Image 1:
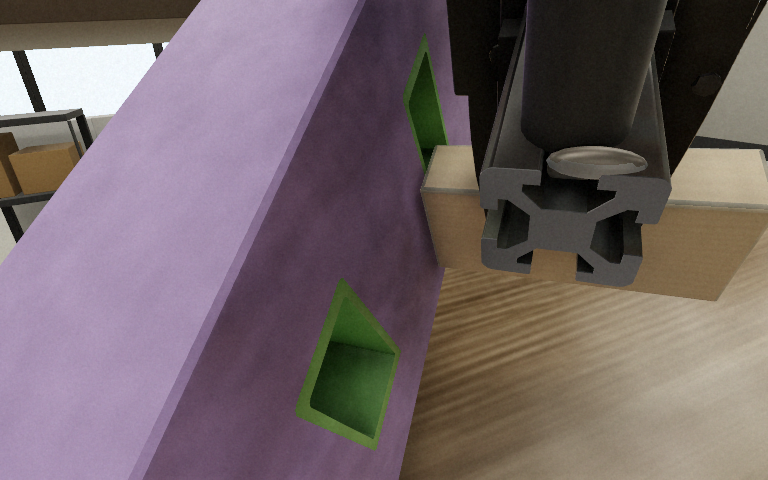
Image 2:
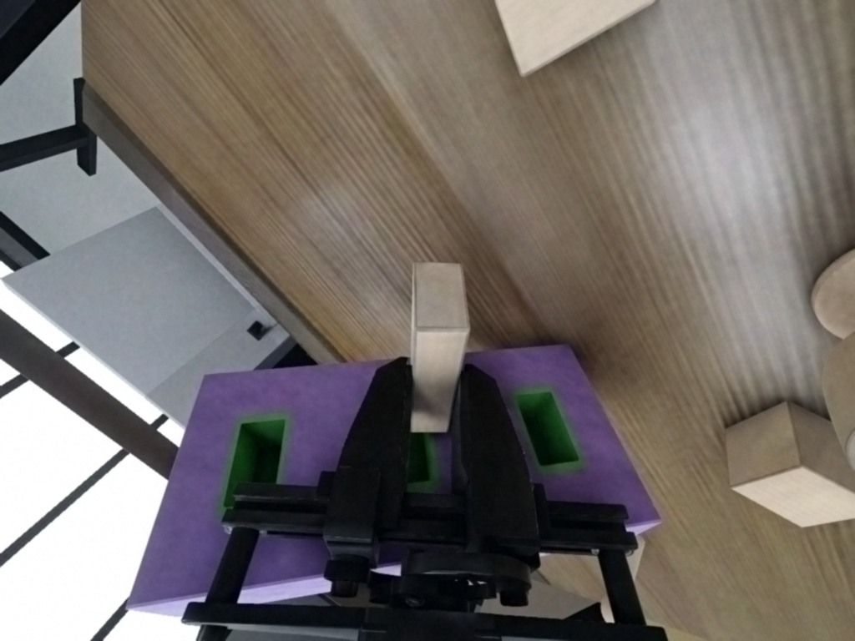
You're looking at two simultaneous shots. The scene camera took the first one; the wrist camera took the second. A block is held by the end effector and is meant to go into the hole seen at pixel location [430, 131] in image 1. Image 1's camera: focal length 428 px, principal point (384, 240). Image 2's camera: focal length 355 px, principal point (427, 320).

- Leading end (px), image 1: (436, 209)
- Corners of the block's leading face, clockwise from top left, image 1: (434, 142), (449, 223), (437, 267), (418, 190)
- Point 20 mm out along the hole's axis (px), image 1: (523, 130)
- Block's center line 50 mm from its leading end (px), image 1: (674, 225)
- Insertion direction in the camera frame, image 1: [-0.93, -0.09, 0.36]
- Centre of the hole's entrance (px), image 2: (409, 441)
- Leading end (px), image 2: (428, 400)
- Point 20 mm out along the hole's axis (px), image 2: (409, 416)
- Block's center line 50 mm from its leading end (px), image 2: (437, 317)
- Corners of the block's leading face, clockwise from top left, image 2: (410, 371), (444, 371), (448, 433), (409, 433)
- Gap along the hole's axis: 0 mm
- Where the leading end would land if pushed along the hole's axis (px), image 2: (428, 400)
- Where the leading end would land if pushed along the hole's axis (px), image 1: (434, 209)

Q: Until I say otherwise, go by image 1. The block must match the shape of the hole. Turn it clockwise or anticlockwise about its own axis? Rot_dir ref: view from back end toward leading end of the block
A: Anticlockwise

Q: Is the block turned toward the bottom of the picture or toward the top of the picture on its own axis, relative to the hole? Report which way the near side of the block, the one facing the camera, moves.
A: Up

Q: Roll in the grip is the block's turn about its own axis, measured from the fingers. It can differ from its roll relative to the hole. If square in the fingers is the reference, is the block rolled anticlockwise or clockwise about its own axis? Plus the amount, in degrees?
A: Anticlockwise, 4 degrees

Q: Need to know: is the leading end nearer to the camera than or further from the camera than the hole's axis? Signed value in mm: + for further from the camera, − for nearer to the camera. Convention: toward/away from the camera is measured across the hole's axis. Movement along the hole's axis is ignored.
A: +7

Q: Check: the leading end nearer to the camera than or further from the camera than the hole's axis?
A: Further

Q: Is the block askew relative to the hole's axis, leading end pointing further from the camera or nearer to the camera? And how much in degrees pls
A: 0 degrees
